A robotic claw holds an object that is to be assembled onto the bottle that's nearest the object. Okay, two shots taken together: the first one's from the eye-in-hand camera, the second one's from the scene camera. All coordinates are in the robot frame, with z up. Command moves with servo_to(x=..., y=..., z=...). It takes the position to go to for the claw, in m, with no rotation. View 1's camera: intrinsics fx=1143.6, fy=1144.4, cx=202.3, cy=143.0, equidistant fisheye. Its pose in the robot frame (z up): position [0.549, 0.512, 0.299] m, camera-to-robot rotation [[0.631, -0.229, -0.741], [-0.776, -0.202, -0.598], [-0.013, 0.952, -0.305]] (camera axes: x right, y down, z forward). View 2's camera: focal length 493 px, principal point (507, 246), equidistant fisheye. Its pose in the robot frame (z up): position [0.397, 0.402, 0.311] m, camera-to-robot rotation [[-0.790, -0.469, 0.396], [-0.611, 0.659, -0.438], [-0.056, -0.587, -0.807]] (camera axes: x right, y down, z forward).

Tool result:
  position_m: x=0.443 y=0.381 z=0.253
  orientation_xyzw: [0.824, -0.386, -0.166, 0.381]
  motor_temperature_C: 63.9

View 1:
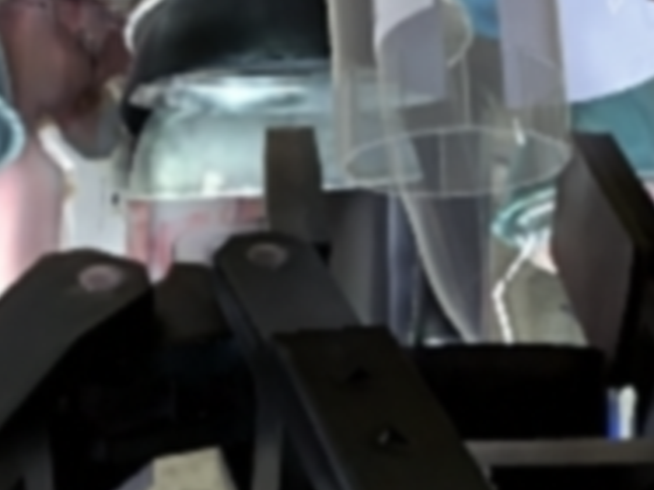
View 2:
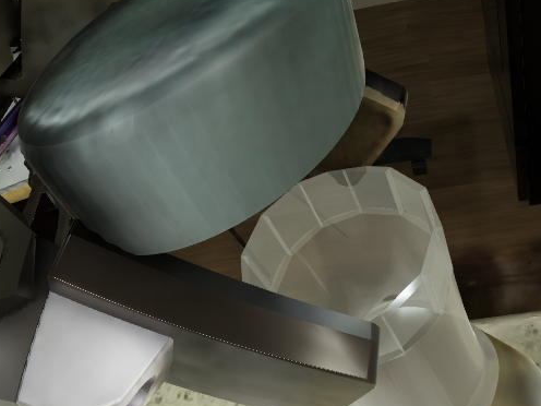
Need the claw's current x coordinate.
0.443

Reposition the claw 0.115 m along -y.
servo_to(x=0.443, y=0.266, z=0.253)

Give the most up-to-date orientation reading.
[0.824, -0.386, -0.166, 0.381]
